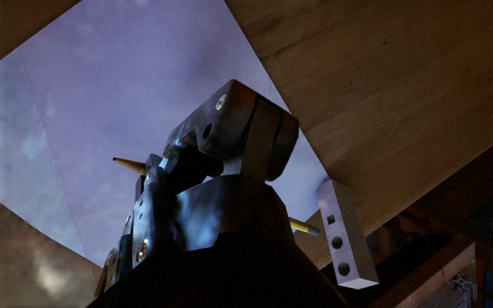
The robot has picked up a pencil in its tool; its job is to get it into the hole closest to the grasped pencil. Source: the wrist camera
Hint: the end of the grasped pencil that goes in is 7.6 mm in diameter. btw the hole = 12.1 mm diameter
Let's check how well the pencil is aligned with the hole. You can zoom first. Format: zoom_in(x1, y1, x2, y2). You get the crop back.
zoom_in(270, 190, 370, 290)
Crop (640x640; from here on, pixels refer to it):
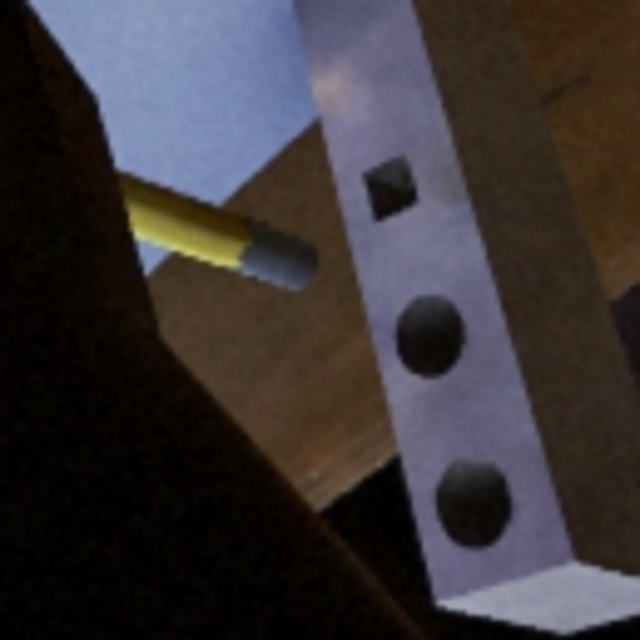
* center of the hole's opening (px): [429, 335]
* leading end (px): [300, 265]
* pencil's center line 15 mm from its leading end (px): [227, 239]
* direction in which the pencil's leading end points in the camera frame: [0.79, 0.38, 0.49]
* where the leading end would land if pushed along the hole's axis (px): [423, 307]
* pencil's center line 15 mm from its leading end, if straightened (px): [226, 239]
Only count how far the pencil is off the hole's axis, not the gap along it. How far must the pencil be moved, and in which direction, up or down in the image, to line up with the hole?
3.5 mm down
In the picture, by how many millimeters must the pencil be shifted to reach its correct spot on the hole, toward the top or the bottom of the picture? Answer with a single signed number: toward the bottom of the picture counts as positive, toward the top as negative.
+3.5 mm
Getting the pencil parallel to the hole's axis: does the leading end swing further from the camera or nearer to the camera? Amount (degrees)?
1° nearer
